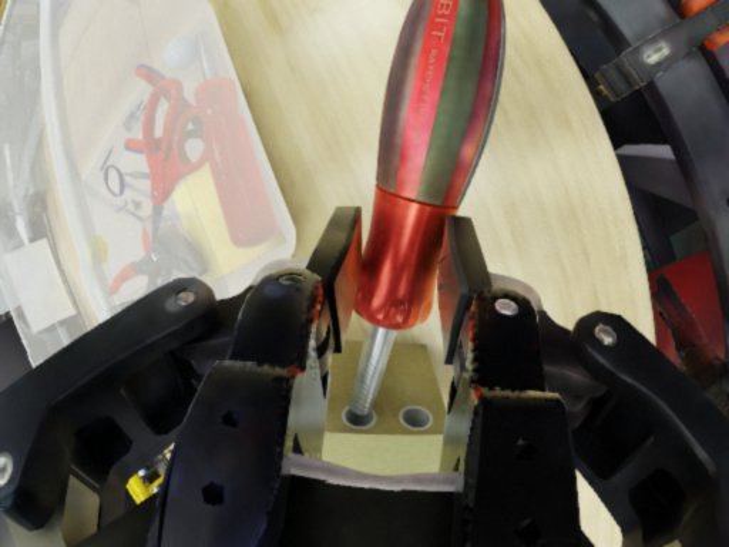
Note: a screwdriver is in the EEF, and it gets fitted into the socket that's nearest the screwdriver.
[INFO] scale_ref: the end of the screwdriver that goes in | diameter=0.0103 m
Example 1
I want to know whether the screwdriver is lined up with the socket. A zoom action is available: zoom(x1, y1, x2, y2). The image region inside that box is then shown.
zoom(290, 310, 440, 460)
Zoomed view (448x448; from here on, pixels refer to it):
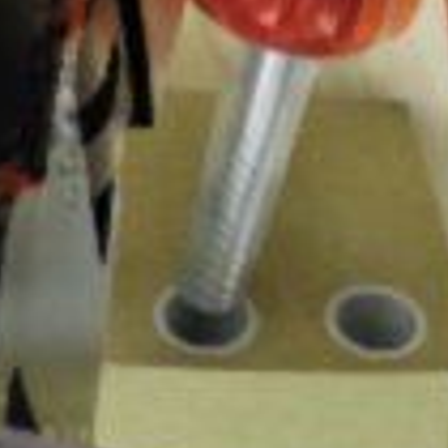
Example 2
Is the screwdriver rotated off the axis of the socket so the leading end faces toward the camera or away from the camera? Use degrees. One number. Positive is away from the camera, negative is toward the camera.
3
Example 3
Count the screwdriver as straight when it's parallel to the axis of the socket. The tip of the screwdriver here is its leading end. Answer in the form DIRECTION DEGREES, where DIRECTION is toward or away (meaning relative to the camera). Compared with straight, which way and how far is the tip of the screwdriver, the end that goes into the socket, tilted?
away 3
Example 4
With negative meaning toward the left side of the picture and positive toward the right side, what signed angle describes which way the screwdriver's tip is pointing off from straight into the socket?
-6°
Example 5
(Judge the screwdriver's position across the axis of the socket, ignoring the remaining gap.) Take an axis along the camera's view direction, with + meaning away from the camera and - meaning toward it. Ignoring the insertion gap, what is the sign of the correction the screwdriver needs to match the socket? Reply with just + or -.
-
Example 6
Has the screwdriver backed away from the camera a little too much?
Yes
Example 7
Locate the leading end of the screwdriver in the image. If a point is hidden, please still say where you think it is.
(209, 288)
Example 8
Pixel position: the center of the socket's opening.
(206, 316)
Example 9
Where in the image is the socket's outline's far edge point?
(209, 287)
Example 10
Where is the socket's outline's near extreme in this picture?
(202, 347)
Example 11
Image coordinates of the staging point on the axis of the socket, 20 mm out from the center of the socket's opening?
(219, 214)
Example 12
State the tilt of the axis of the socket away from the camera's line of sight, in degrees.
44
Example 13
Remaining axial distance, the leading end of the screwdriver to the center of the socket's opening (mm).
4.3 mm
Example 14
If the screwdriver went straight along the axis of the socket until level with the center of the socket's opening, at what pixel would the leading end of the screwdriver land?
(207, 308)
